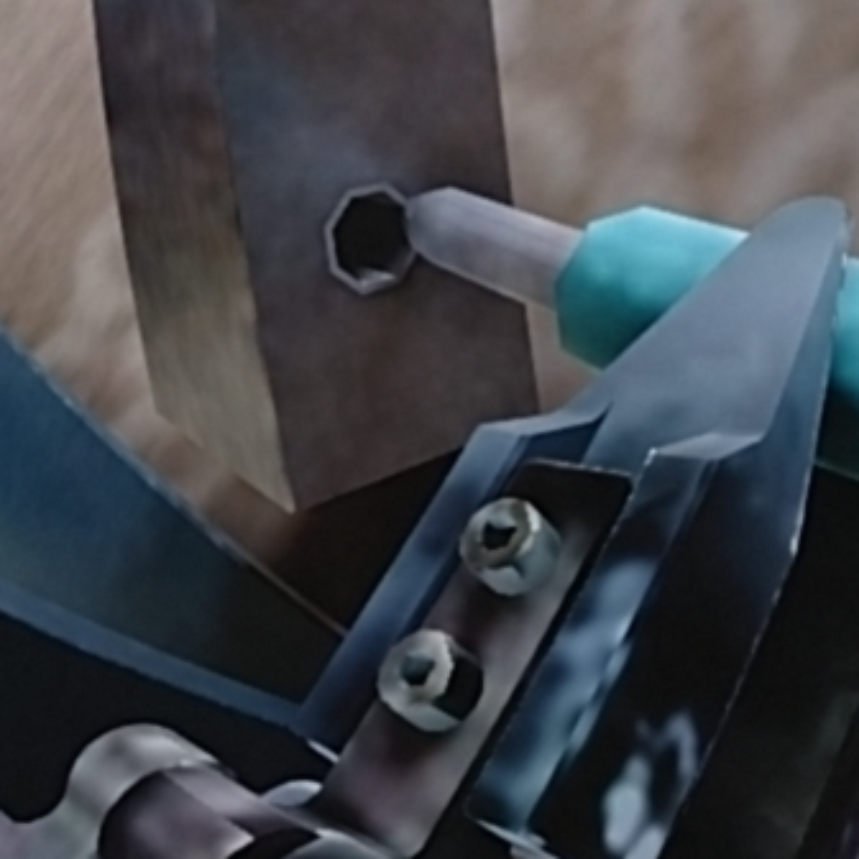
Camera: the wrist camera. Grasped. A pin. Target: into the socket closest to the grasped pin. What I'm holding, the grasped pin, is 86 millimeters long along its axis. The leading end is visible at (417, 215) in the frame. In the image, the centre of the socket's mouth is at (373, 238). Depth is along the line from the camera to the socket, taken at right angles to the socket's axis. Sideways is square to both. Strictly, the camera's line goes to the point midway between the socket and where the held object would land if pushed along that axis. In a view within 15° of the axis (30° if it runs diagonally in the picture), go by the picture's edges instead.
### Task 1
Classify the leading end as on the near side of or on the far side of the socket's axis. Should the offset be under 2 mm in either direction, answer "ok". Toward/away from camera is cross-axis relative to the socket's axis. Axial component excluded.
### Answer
Far side
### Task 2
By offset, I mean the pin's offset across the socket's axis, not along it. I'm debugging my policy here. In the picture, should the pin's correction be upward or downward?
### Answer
Downward
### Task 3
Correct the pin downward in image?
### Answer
Yes
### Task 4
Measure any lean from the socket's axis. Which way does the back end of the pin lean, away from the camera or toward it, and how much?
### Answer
Toward the camera, 2 degrees.
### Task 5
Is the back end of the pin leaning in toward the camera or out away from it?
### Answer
toward
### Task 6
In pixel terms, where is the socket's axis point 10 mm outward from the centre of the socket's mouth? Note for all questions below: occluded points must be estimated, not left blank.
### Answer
(417, 250)
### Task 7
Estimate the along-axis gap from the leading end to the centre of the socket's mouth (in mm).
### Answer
2
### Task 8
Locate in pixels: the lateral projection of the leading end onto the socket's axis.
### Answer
(381, 240)
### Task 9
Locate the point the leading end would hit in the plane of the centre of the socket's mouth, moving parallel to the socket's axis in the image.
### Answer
(409, 213)
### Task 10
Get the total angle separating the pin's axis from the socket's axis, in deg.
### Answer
5
